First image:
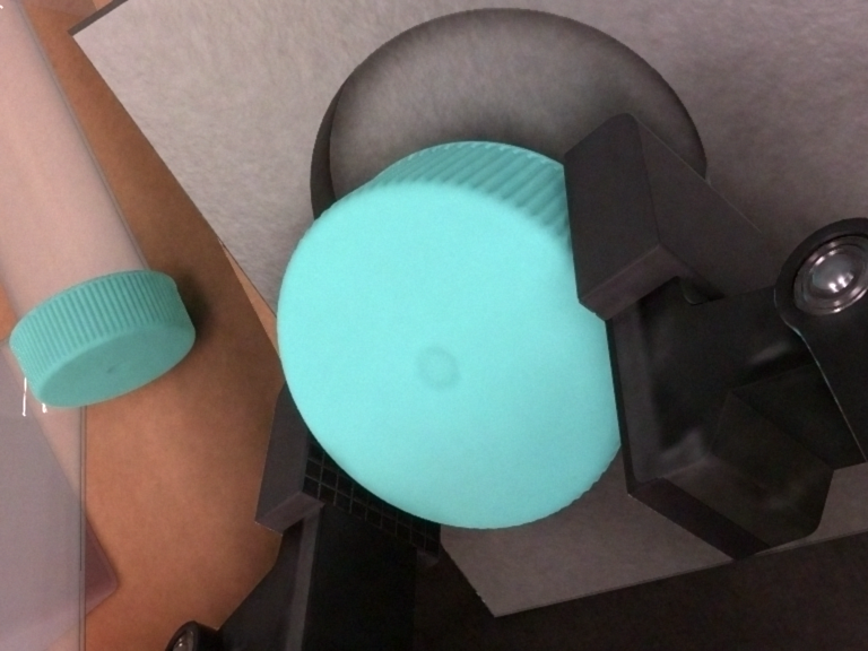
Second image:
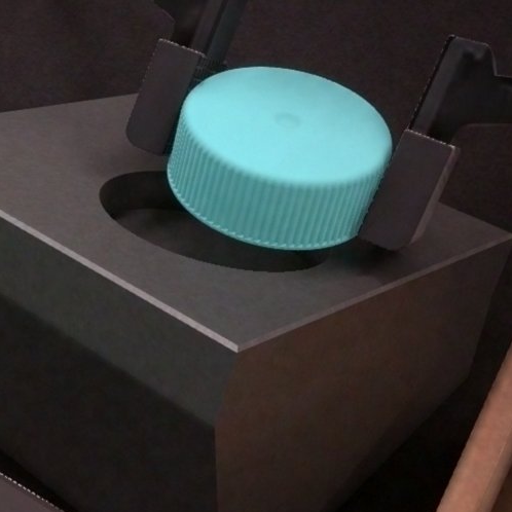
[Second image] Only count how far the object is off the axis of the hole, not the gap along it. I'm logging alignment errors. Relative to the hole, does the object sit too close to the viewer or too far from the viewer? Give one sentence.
It sits too far from the viewer.
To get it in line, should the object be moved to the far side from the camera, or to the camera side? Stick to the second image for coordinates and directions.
To the camera side, 3.7 mm.
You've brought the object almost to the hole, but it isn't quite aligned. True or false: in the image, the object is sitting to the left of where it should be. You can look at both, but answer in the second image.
False
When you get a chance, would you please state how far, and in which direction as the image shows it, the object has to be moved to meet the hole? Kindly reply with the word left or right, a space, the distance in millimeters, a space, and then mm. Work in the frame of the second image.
left 7.4 mm
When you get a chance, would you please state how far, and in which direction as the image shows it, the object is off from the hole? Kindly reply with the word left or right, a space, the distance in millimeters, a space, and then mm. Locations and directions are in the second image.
right 7.4 mm
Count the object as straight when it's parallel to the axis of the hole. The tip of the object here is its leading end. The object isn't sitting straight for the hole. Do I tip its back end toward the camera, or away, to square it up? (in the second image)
Away
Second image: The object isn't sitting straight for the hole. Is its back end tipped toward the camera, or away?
Toward
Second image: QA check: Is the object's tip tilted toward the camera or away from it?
The tip is tilted 16° away from the camera.
